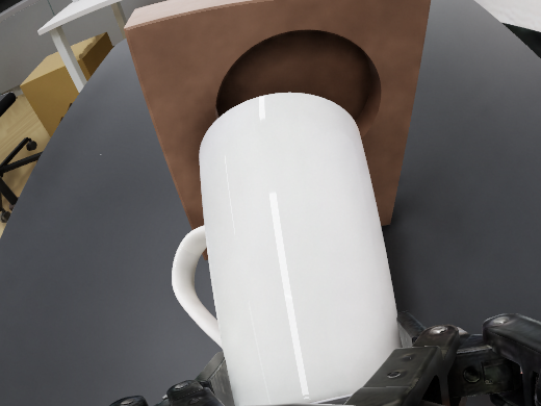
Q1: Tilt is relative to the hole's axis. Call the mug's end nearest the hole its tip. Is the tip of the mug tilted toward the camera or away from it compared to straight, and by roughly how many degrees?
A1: Toward the camera, 9.8°
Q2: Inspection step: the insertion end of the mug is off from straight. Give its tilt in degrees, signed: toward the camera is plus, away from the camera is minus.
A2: 9.8°
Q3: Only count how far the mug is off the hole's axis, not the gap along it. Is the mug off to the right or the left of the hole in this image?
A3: The left
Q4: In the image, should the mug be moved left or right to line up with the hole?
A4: Right
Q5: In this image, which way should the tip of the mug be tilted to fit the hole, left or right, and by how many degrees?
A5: Left, 5.3 degrees
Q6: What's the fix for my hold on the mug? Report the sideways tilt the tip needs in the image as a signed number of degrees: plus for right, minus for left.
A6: -5.3°
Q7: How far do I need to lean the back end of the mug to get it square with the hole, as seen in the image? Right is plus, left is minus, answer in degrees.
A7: 5.3°
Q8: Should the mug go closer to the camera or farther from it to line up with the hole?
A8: Closer
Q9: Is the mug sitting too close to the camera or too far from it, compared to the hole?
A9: Too far
